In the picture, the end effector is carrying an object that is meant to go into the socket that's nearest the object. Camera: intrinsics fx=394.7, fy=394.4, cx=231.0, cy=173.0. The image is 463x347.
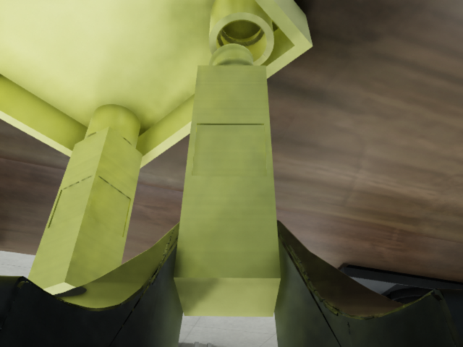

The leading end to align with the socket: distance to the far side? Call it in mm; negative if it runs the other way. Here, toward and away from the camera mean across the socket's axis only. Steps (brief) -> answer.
Leading end at [233, 60], socket at [241, 43]
Gap along the axis ≈ 0.8 mm
Pushed straight in, it lands at [233, 59]
Its miss has a component of 15.9 px to the far side
Scale that way ≈ 1.76 px/mm
Offset = 15.9 / 1.76 = 9.0 mm
Answer: -9.0
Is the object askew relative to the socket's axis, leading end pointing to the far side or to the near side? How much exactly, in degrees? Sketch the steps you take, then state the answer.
Leading end at [233, 60]
50 mm back along its center line: [231, 129]
If it were straight, that would be at [232, 128]
The difference has a component of 0.3 px to the far side
At about 1.71 px/mm, that's 0.3 / 1.71 = 0.2 mm
Its back end leans asin(0.2 / 50) = 0° that way
Answer: 0°
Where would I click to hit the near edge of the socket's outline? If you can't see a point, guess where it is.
[241, 19]
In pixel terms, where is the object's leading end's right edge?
[253, 60]
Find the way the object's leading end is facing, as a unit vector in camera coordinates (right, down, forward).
[0.01, -0.77, 0.64]
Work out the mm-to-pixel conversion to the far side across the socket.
1.8
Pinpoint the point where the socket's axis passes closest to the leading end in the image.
[241, 44]
